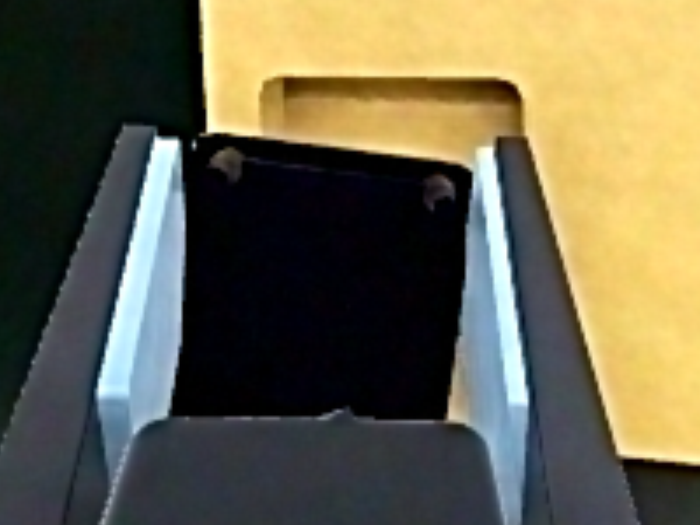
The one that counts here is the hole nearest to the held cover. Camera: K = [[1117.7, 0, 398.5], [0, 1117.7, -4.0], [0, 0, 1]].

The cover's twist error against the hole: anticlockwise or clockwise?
The twist error is clockwise.
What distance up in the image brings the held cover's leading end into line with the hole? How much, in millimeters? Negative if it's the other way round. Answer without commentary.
3
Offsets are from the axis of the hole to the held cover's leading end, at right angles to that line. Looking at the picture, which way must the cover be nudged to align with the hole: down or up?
Up
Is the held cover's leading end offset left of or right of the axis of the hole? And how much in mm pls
4 mm left
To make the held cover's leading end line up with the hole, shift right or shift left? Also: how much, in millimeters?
4 mm right
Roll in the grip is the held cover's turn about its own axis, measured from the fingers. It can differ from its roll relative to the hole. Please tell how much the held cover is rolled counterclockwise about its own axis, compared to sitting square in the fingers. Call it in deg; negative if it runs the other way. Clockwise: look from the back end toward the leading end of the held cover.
-6
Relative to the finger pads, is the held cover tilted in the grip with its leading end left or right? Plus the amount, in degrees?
1° right
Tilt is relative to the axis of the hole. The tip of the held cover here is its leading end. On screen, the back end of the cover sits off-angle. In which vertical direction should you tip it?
Down
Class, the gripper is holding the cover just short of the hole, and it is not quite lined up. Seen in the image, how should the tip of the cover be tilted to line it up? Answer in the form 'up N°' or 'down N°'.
up 10°
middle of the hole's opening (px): (391, 221)
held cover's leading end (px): (315, 304)
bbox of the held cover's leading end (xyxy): [148, 125, 480, 483]
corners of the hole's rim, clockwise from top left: (257, 73), (522, 79), (528, 372), (272, 350)
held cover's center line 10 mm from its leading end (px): (312, 324)
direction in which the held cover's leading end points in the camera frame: [-0.04, 0.02, 1.00]
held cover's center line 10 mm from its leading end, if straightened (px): (290, 336)
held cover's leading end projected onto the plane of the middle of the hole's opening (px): (368, 237)
